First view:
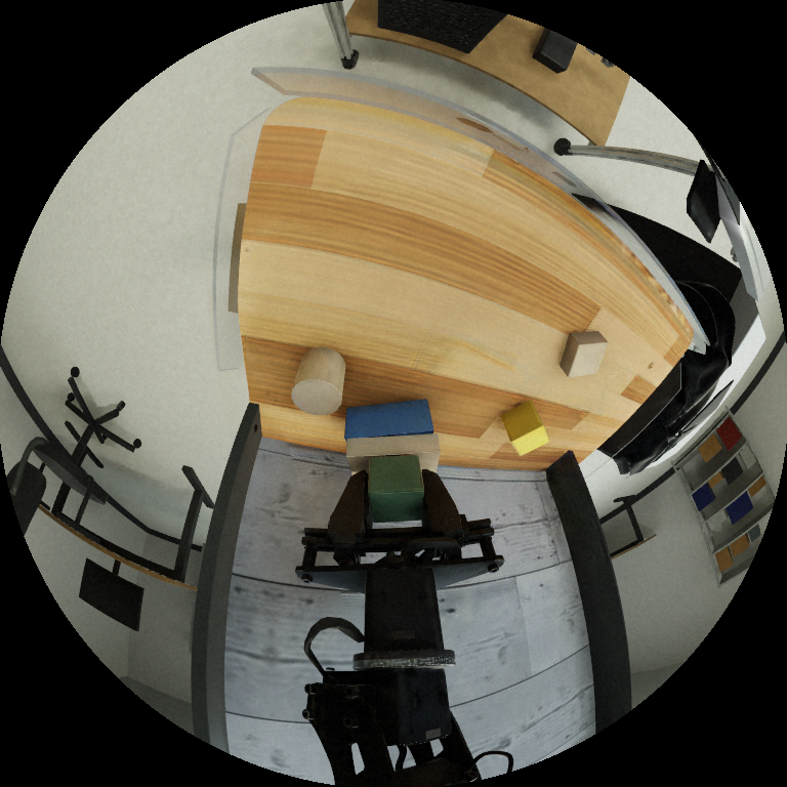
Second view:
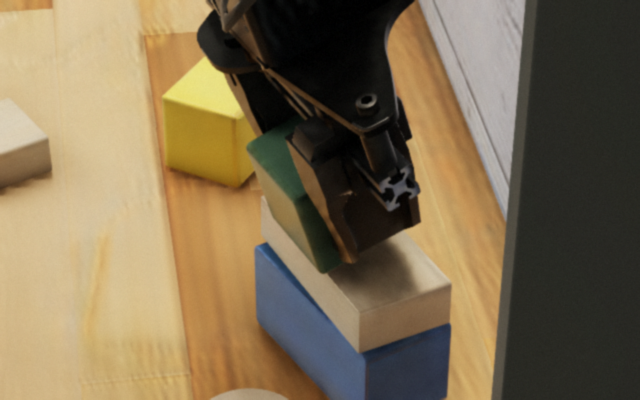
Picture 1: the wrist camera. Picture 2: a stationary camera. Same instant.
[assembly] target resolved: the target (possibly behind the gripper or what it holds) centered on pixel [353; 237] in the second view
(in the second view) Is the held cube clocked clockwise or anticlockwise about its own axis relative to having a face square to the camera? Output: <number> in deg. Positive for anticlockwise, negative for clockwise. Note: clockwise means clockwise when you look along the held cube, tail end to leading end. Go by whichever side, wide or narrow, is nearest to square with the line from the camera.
15

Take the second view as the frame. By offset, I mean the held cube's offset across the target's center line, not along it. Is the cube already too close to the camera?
Yes

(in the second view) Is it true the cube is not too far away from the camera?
Yes

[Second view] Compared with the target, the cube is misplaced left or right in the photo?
Left

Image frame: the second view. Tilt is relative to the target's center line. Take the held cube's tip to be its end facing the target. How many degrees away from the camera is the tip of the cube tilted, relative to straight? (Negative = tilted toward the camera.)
9°

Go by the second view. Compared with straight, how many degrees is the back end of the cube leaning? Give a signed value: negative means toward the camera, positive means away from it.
-9°

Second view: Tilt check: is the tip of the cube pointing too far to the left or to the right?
right

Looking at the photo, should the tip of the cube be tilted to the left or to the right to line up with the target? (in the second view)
To the left.
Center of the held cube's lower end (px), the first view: x=394, y=472
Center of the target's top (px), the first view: x=394, y=466
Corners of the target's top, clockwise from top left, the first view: x=345, y=456, x=441, y=451, x=436, y=473, x=352, y=478
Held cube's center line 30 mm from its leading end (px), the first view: x=397, y=507
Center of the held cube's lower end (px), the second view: x=341, y=221
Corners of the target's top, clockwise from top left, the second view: x=259, y=195, x=347, y=168, x=453, y=282, x=359, y=313
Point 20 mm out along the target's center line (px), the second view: x=354, y=179
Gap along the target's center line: 6.8 mm
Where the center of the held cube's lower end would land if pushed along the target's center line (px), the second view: x=341, y=240
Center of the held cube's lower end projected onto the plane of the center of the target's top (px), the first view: x=394, y=463
